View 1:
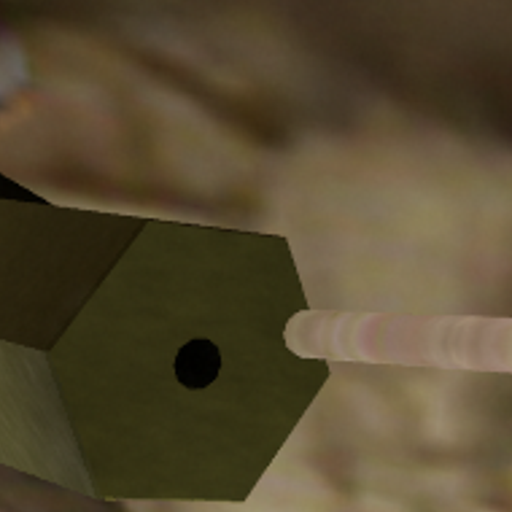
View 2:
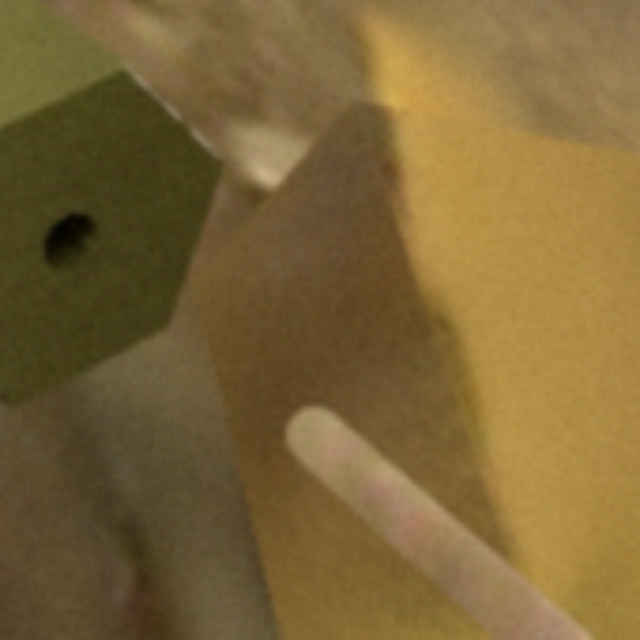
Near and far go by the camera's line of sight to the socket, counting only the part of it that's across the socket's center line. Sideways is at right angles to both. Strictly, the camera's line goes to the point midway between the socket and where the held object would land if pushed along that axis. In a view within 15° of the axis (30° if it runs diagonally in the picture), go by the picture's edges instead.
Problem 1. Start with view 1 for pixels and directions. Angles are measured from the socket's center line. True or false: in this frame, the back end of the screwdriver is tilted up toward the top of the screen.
True
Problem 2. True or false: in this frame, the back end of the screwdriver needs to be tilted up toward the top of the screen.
False
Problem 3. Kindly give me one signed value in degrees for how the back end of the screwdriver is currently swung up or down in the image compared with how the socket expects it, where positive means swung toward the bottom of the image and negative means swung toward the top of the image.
-4°
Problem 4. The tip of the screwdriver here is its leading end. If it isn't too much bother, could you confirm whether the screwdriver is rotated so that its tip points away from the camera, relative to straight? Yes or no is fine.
Yes
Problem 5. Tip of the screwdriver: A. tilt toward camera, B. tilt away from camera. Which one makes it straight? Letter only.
A
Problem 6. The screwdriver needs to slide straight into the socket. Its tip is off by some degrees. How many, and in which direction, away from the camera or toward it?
2 degrees, away from the camera.
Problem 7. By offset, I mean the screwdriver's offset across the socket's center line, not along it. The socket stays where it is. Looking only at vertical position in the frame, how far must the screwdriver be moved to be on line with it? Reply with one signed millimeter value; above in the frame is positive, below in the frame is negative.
-4.4 mm
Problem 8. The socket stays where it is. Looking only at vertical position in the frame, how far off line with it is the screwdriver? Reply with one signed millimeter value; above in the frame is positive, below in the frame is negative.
+4.4 mm
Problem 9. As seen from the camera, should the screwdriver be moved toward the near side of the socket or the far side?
far
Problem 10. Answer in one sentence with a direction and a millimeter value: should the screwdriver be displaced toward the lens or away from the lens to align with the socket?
It should be displaced 4.5 mm away from the lens.
